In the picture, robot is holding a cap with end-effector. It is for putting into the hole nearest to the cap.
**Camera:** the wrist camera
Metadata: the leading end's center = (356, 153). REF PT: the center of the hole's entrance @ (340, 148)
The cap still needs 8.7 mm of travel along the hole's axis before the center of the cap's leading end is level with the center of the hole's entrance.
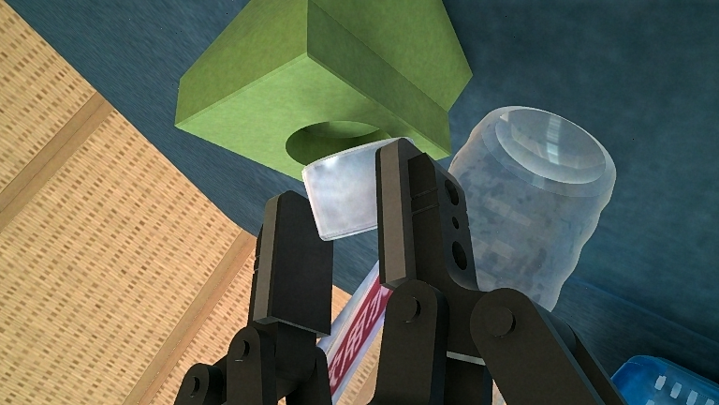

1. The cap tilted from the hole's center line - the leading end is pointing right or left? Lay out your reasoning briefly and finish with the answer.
Leading end at (356, 153)
20 mm back along its center line: (375, 220)
If it were straight, that would be at (357, 219)
The difference has a component of 18.9 px right
At about 3.59 px/mm, that's 18.9 / 3.59 = 5.3 mm
Its tail end leans asin(5.3 / 20) = 15° that way, so its leading end points left
Answer: Left
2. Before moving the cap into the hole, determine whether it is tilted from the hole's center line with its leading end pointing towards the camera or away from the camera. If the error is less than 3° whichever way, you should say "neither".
Towards
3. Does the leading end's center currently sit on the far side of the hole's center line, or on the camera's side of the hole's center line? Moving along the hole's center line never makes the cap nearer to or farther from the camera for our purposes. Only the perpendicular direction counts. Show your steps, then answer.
Leading end at (356, 153), hole at (340, 148)
Gap along the axis ≈ 8.7 mm
Pushed straight in, it lands at (355, 126)
Its miss has a component of 21.8 px towards the camera
Scale that way ≈ 1.57 px/mm
Offset = 21.8 / 1.57 = 13.9 mm
Answer: Camera's side
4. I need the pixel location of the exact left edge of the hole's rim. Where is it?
(285, 149)
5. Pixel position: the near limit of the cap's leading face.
(363, 143)
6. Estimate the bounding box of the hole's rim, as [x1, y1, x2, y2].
[285, 120, 394, 171]
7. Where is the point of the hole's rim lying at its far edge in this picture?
(341, 171)
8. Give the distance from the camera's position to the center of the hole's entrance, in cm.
16.3 cm
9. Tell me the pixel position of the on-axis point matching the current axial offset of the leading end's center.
(340, 173)
